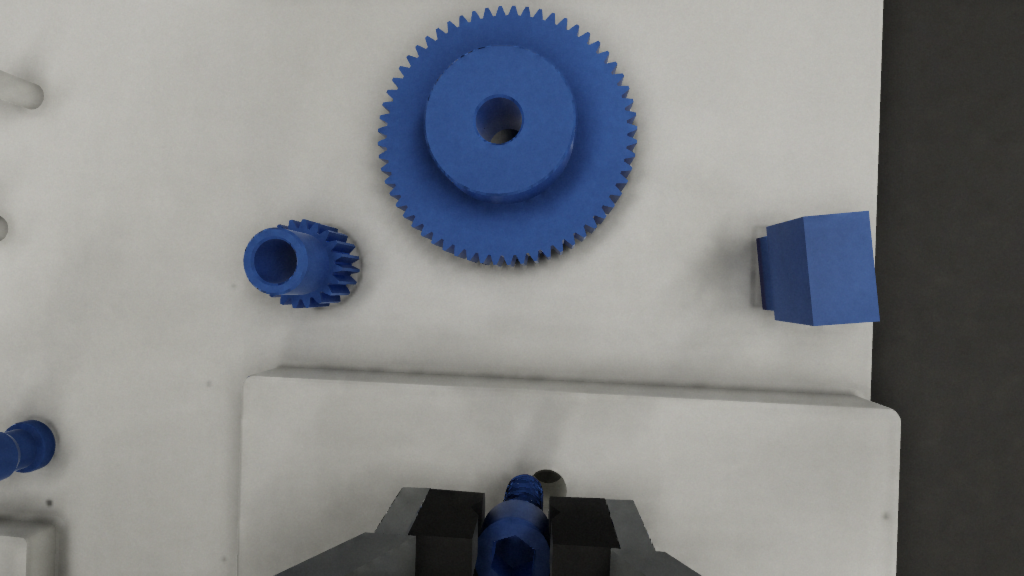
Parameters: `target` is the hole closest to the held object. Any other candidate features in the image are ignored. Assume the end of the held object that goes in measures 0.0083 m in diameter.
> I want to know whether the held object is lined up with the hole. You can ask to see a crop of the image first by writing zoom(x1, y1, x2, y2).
zoom(440, 426, 590, 576)
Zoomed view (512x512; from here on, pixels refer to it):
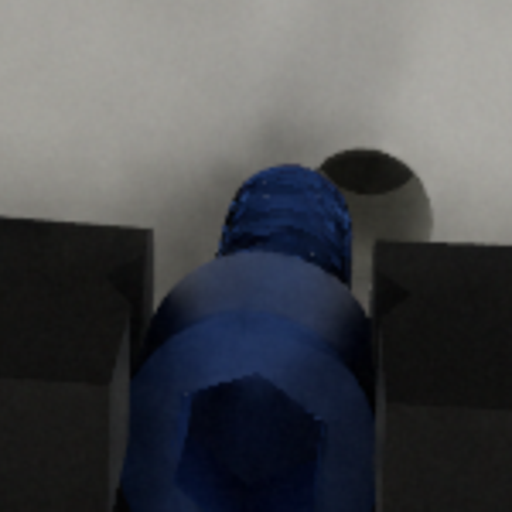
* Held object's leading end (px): [289, 225]
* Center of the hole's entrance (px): [364, 216]
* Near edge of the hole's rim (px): [371, 151]
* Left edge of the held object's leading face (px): [226, 216]
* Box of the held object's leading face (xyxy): [227, 161, 352, 290]
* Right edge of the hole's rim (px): [430, 226]
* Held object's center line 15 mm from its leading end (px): [270, 326]
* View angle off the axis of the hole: 23.5°
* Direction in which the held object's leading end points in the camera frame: [0.10, 0.07, 0.99]
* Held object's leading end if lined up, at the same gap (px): [362, 246]
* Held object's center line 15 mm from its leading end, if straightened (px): [270, 344]
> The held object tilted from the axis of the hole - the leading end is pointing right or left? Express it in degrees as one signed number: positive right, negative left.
0.5
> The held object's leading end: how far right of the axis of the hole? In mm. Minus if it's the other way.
-4.8
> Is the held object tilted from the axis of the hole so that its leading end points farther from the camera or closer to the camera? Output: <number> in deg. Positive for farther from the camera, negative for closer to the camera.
3.7
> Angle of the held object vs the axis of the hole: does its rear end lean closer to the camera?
Yes
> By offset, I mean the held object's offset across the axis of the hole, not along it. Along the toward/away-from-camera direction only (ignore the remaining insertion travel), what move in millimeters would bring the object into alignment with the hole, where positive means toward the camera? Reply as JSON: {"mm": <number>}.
{"mm": -0.6}
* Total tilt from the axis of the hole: 3.8°
